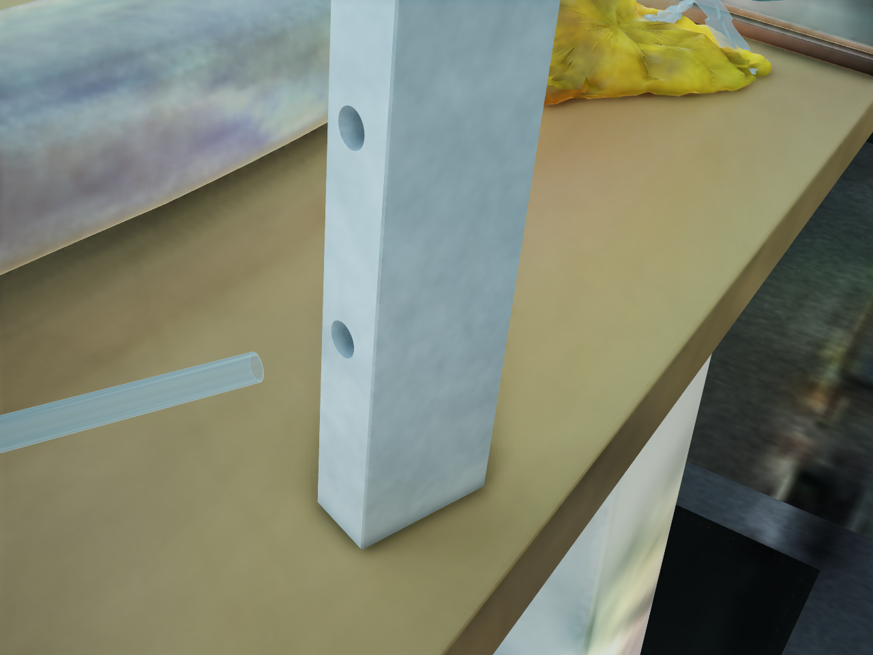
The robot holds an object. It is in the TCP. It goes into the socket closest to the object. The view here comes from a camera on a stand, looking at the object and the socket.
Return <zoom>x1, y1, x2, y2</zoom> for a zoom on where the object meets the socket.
<zoom>80, 200, 440, 560</zoom>
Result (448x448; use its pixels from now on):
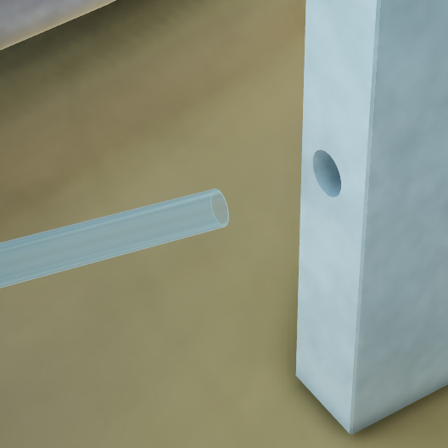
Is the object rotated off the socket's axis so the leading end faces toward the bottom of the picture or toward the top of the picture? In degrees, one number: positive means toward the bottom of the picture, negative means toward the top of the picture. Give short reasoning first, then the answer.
Leading end at (219, 207)
30 mm back along its center line: (29, 257)
If it were straight, that would be at (35, 276)
The difference has a component of 20.1 px toward the top of the picture
At about 7.02 px/mm, that's 20.1 / 7.02 = 2.9 mm
Its back end leans asin(2.9 / 30) = 6° that way, so its leading end points toward the bottom of the picture
Answer: 6
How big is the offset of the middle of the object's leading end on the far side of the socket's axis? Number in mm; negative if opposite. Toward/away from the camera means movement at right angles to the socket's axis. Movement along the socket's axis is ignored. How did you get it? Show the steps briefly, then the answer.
Leading end at (219, 207), socket at (326, 173)
Gap along the axis ≈ 18.8 mm
Pushed straight in, it lands at (319, 170)
Its miss has a component of 5.3 px further from the camera
Scale that way ≈ 2.89 px/mm
Offset = 5.3 / 2.89 = 1.8 mm
Answer: 1.8
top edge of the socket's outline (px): (317, 150)
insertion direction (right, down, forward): [0.78, -0.31, 0.55]
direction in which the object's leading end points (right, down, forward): [0.80, -0.21, 0.56]
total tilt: 6°
